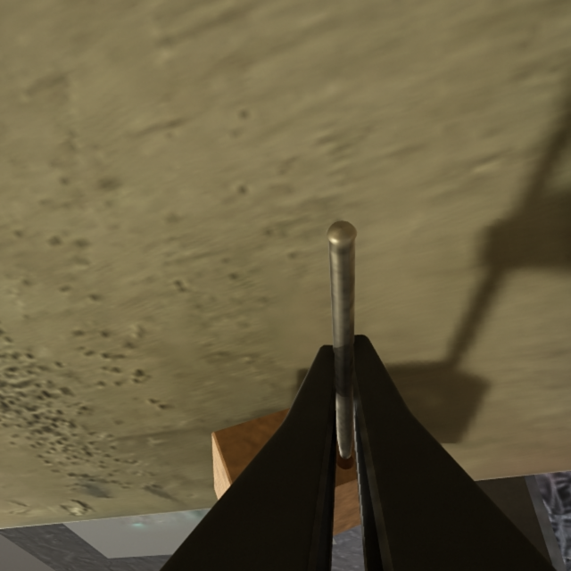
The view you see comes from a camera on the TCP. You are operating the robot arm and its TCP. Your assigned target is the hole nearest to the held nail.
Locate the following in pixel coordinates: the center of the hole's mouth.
(345, 461)

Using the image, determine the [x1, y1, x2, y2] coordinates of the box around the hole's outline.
[335, 452, 354, 469]

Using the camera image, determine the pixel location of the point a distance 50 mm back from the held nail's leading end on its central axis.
(343, 369)

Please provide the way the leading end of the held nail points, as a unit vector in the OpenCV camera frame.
[0.10, 0.65, 0.75]

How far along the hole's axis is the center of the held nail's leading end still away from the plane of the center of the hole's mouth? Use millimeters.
4.0 mm

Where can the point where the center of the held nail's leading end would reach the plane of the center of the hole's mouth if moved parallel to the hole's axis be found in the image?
(343, 460)

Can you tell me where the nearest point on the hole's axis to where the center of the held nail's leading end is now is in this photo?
(346, 454)

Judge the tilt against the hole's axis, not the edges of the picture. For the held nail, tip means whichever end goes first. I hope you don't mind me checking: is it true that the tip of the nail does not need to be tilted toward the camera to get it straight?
No

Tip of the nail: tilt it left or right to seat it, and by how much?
Left by 6°

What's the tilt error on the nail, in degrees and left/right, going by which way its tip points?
6° right

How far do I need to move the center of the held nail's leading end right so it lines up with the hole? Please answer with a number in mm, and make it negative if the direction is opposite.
+0.4
